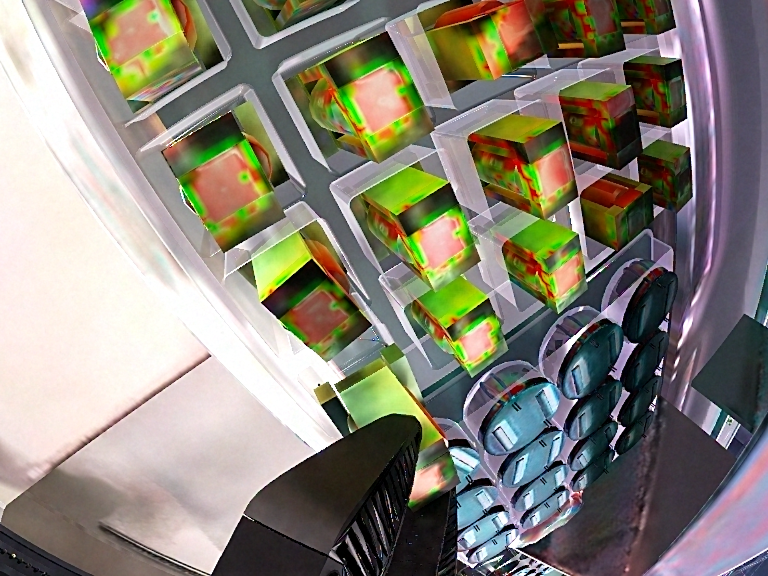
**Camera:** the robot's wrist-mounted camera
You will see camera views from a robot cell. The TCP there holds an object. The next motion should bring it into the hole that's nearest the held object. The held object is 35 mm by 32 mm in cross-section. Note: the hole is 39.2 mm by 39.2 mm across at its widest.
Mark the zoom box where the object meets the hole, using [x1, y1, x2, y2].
[270, 300, 500, 530]
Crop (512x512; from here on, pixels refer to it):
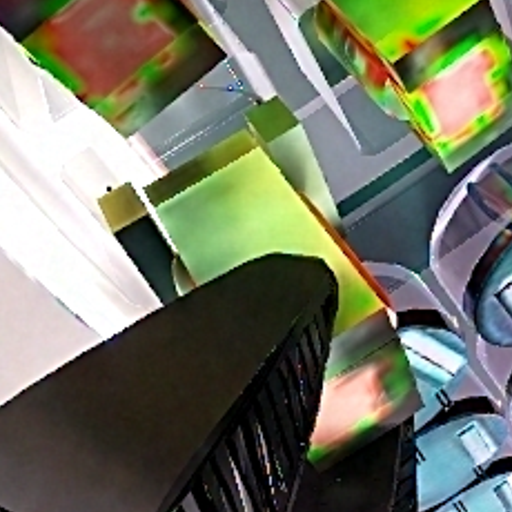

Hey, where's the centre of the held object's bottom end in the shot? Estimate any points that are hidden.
[208, 189]

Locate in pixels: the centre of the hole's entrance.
[202, 178]

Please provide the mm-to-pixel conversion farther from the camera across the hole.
3.9

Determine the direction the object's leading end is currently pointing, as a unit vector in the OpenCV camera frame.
[-0.42, -0.40, 0.82]

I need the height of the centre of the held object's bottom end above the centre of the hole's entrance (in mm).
3.4 mm

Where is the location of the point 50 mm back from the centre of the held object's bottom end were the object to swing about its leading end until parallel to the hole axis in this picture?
[324, 397]

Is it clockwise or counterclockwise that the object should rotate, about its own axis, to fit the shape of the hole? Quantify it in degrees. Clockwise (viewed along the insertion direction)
counterclockwise, 5°

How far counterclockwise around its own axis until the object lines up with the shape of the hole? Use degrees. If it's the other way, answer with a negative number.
5

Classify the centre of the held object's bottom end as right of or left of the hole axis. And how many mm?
0.0 mm

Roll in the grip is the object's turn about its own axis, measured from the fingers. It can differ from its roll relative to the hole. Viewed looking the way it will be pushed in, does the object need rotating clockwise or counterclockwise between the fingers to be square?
counterclockwise

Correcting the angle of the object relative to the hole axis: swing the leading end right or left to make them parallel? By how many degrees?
right, 3°

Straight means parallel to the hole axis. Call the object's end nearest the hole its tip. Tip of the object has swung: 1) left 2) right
1

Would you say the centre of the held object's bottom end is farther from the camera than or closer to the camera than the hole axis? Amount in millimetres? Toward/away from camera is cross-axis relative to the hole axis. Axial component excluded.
0.0 mm

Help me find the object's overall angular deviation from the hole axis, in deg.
3°
